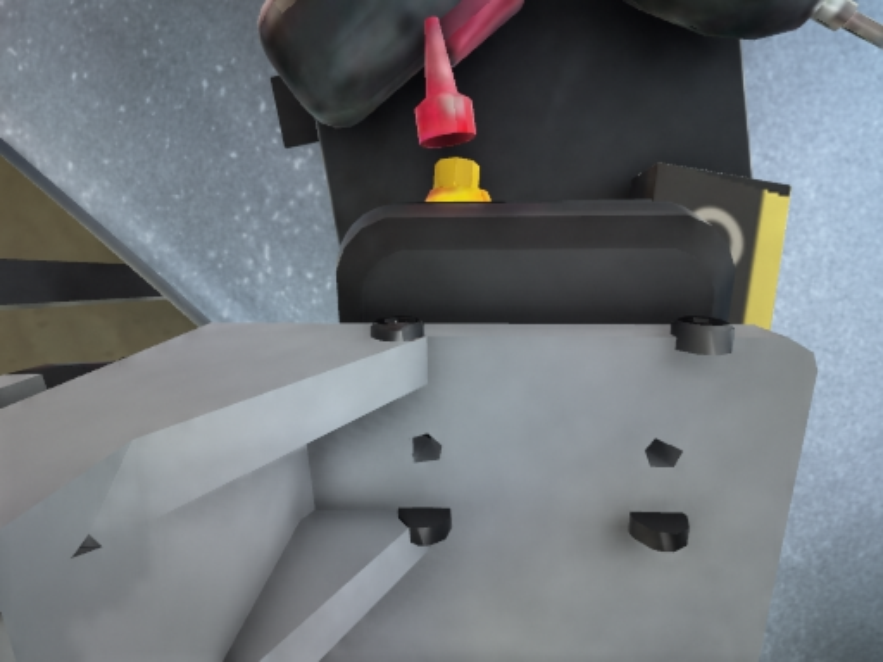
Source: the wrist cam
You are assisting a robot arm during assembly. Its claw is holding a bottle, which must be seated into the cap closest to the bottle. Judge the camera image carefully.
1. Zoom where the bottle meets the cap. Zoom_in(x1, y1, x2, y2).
zoom_in(360, 70, 540, 250)
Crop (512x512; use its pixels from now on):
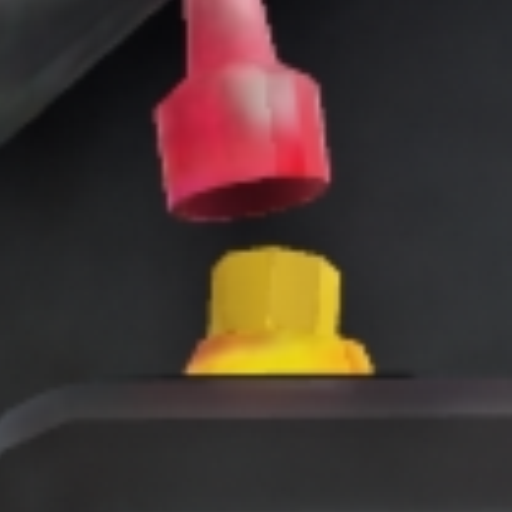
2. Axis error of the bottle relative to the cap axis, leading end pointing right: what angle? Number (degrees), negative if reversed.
10
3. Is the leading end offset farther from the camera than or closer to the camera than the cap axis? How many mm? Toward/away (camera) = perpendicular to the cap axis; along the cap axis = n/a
Unclear from this view: probably between 12.0 mm closer and 1.0 mm closer. I'd look again from closer, or from another side.
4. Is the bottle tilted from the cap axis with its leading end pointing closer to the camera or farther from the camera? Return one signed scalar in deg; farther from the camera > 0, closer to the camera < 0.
11
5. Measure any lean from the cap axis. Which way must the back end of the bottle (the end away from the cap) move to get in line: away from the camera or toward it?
Away from the camera
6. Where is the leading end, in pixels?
[276, 272]
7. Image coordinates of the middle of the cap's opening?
[248, 197]
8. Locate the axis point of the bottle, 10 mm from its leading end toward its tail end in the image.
[271, 354]
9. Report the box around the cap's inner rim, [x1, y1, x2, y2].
[181, 177, 317, 214]
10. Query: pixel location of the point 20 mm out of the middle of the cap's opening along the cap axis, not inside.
[268, 365]
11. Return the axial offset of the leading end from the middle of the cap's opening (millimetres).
9.6 mm
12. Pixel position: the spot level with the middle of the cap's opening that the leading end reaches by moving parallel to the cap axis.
[266, 188]
